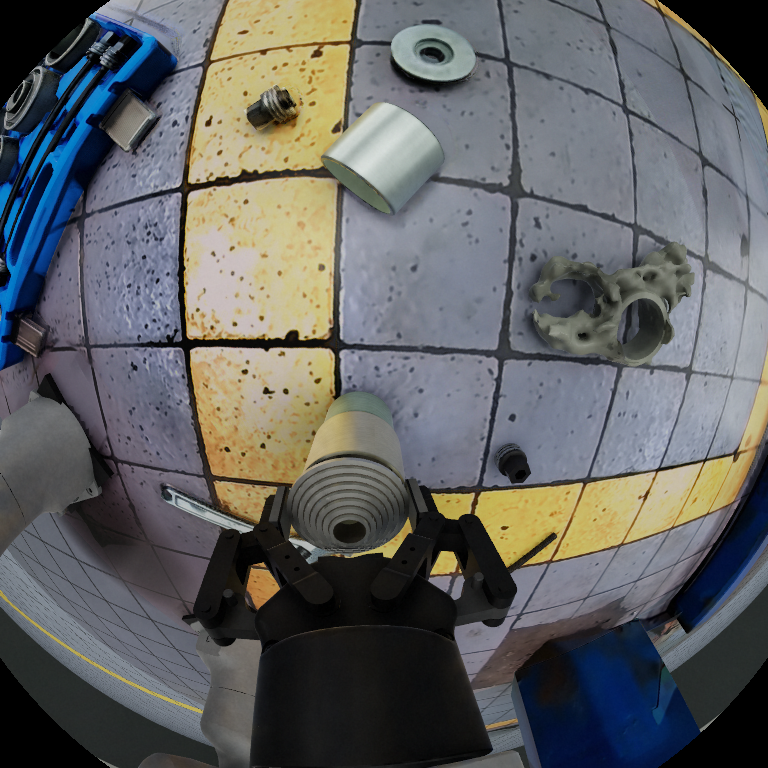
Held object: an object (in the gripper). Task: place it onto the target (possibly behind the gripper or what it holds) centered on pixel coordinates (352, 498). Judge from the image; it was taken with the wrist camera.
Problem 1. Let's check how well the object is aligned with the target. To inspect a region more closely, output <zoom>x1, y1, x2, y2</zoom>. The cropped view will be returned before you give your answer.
<zoom>230, 360, 460, 590</zoom>
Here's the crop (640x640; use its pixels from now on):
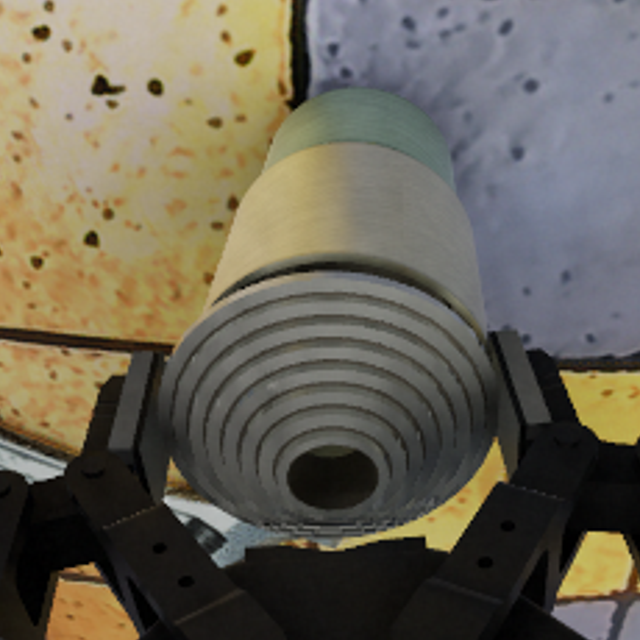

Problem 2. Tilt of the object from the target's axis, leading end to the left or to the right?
left

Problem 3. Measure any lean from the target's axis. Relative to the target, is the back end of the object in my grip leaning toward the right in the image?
Yes
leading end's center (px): (329, 414)
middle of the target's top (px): (340, 385)
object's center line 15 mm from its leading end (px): (331, 459)
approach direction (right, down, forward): [-0.03, -0.32, 0.95]
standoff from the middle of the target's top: 7.5 mm
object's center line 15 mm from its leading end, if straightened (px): (325, 460)
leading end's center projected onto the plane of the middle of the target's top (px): (331, 393)
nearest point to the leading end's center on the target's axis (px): (339, 406)
